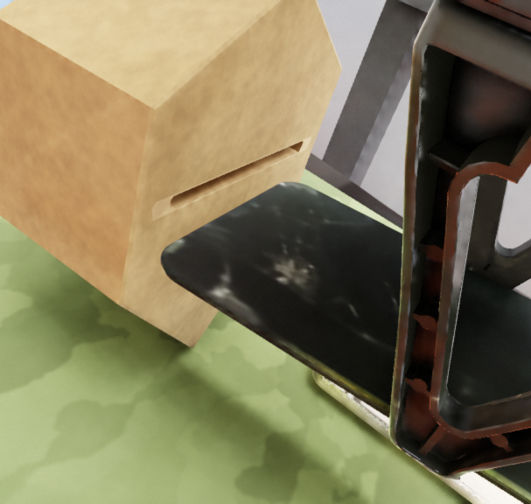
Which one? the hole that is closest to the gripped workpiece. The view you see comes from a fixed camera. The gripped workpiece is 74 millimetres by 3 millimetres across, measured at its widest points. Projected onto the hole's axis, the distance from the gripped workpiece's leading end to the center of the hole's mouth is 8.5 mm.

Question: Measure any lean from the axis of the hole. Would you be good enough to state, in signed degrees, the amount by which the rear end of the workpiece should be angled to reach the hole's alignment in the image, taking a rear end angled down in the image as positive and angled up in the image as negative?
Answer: +3°
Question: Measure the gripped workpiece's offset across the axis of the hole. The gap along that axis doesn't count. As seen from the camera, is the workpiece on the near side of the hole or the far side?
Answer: near
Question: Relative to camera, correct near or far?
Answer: Far
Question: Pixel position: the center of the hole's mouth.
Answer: (248, 169)
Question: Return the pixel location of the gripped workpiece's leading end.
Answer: (231, 211)
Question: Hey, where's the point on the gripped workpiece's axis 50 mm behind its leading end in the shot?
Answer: (382, 295)
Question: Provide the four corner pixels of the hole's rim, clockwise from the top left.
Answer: (171, 197), (303, 140), (299, 151), (168, 212)
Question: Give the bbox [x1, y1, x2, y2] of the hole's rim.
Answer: [168, 140, 303, 212]
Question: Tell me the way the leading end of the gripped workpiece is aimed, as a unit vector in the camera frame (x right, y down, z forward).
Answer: [-0.83, -0.47, 0.28]
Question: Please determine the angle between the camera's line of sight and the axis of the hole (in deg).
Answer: 66 degrees
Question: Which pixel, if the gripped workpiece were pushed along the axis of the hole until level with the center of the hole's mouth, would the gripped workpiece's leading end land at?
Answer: (209, 197)
